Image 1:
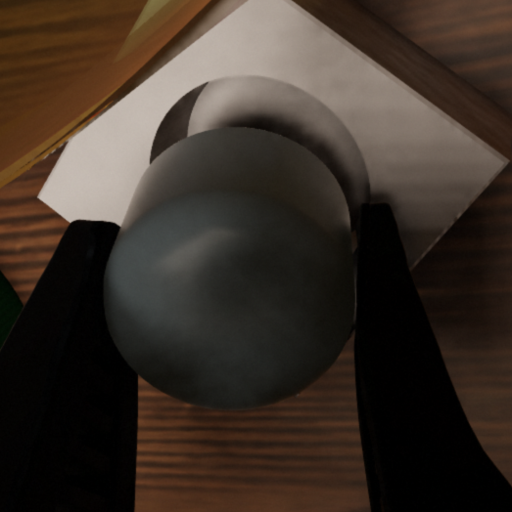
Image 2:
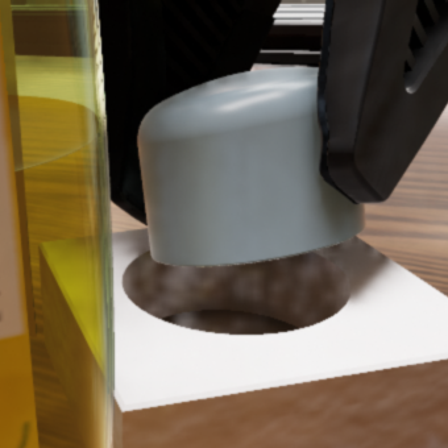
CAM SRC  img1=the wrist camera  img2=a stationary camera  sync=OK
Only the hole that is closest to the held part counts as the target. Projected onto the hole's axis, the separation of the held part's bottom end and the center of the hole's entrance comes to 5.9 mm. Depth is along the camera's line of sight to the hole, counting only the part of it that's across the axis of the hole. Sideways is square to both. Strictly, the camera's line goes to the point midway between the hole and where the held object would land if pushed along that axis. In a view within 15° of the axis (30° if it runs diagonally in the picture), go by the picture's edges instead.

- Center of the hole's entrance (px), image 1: (255, 187)
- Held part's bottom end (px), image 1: (239, 227)
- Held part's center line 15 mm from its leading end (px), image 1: (231, 283)
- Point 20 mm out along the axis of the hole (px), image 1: (208, 243)
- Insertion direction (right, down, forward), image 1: [0.30, -0.30, 0.91]
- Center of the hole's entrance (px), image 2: (232, 279)
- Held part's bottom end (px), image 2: (253, 239)
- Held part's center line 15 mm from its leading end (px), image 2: (244, 147)
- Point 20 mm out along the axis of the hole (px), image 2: (243, 162)
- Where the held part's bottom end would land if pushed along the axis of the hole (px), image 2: (249, 271)
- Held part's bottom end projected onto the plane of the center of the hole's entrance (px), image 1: (252, 212)

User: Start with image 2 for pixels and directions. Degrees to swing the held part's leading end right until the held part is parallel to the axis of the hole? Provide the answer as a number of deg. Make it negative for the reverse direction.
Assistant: -11

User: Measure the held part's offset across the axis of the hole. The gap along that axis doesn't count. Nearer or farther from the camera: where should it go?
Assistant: nearer

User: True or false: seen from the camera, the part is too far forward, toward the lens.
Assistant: False

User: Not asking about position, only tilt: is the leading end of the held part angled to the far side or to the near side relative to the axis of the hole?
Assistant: Near side
